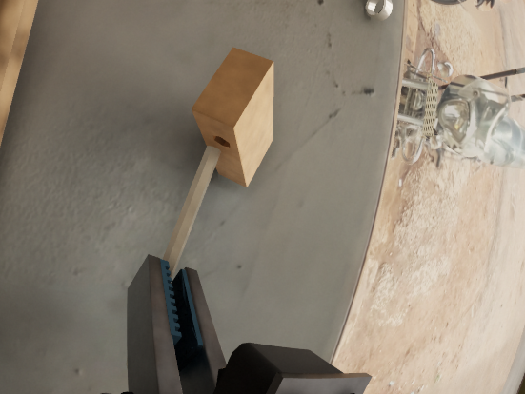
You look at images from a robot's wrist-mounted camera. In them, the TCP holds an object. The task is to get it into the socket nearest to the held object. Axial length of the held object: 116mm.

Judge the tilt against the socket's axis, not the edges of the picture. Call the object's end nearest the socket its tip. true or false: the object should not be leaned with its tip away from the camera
false
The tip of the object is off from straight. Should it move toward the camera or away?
away
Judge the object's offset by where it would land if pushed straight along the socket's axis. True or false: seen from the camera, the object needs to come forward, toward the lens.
True
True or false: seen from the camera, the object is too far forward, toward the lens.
False
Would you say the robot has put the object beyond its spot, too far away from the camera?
Yes
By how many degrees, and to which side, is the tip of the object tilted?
9° to the left
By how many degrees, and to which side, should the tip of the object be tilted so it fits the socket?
9° to the right
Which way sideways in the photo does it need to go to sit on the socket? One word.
right
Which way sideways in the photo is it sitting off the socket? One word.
left
